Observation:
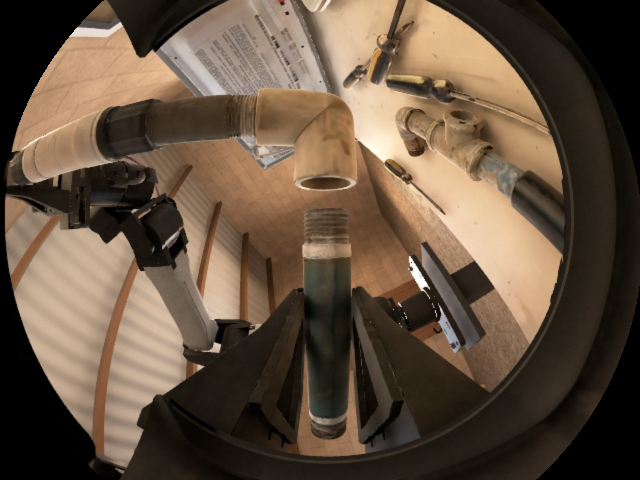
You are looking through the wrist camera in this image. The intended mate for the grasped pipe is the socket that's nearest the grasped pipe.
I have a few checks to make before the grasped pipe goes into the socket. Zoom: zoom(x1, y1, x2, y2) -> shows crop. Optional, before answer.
zoom(210, 160, 440, 390)
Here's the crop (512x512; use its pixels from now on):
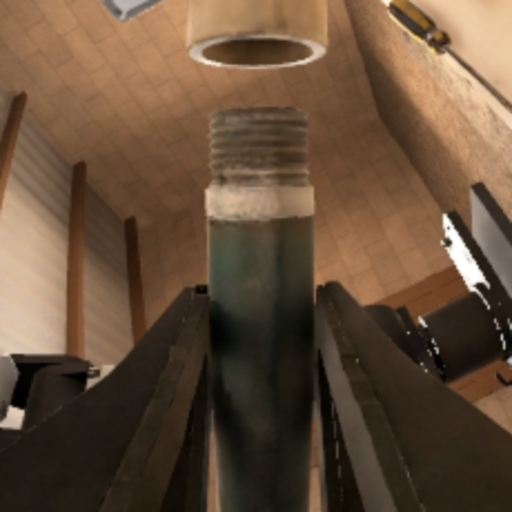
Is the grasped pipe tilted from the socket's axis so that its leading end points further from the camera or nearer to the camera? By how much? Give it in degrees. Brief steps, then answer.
If it were straight, the grasped pipe would be seen about 83° from end-on
It's seen about 82° from end-on
Its back end leans 83 - 82 = 1° nearer to the camera, so its leading end points further from the camera
Final answer: further, 1 degree
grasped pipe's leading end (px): [258, 113]
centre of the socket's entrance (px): [257, 53]
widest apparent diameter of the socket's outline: 108 px
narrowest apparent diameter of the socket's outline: 26 px
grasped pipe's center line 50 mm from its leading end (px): [262, 360]
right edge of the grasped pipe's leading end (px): [308, 113]
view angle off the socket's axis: 76 degrees
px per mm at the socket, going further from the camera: 1.2
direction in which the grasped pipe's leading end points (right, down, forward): [-0.02, -1.00, 0.01]
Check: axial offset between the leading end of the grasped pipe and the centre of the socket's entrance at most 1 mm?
no
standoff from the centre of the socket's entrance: 11.4 mm
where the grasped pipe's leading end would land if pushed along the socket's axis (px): [257, 57]
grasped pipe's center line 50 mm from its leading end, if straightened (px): [260, 358]
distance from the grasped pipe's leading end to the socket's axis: 3.6 mm
